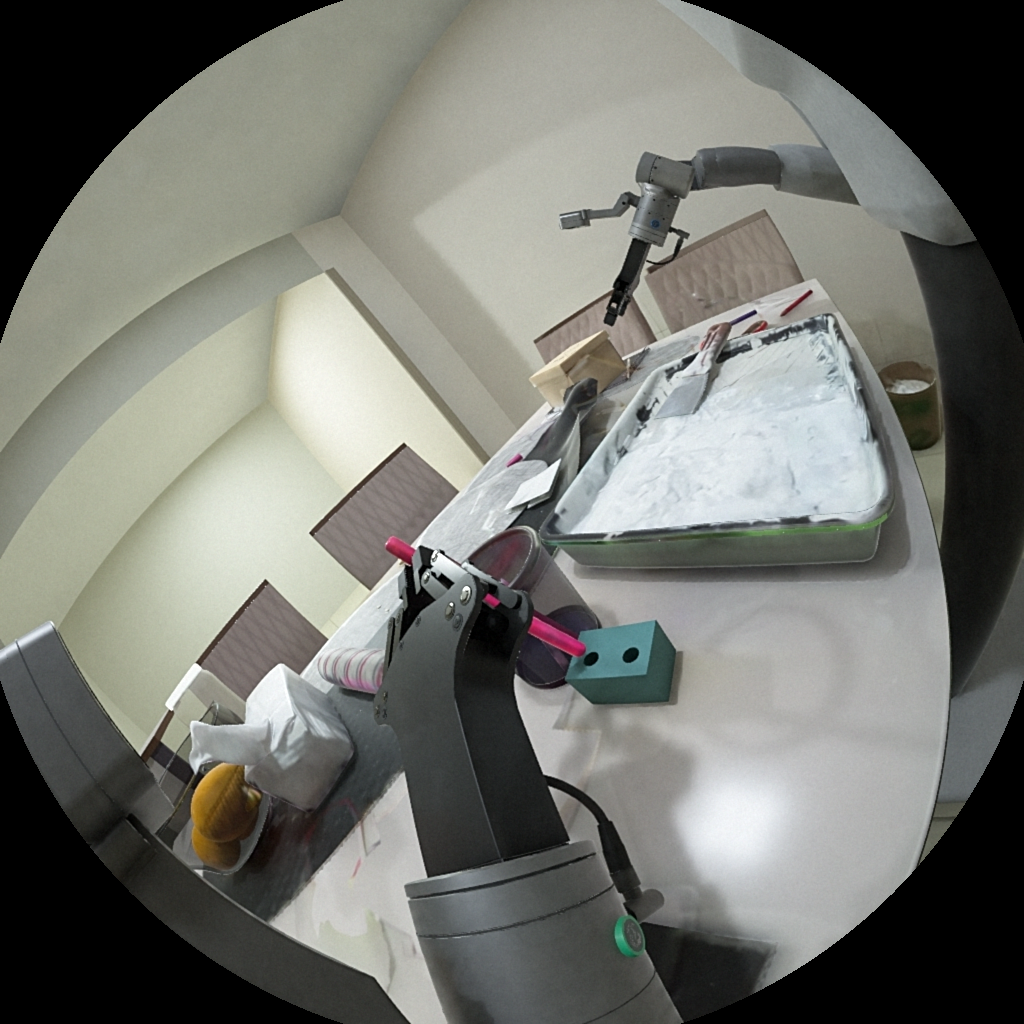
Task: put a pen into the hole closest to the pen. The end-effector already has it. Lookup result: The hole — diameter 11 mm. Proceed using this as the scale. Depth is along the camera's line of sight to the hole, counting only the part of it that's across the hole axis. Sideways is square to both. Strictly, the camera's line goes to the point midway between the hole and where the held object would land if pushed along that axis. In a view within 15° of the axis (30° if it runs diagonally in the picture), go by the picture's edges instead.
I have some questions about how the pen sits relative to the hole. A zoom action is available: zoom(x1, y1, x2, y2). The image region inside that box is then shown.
zoom(530, 600, 630, 700)
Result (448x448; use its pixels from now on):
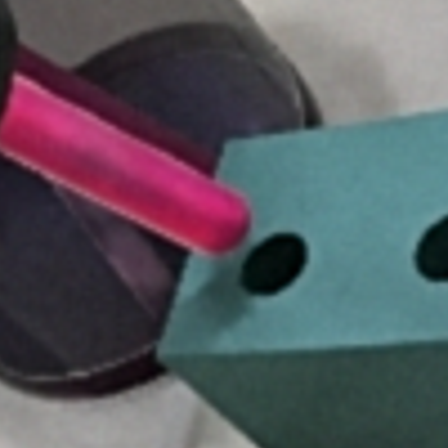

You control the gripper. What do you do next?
Swing the pen's back end 16 deg right and 8 deg towards the camera, pivoting on its leading end. Move the pen 0.6 mm right and 3.0 mm towards the camera. Then slide it straight in.
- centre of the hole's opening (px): x=273, y=264
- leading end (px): x=234, y=229
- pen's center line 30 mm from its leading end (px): x=63, y=142
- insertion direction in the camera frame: [0.60, 0.73, 0.34]
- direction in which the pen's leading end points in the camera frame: [0.82, 0.53, 0.23]
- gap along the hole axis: 7.4 mm
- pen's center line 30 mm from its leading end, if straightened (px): x=117, y=106
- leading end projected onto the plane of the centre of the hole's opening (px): x=260, y=257
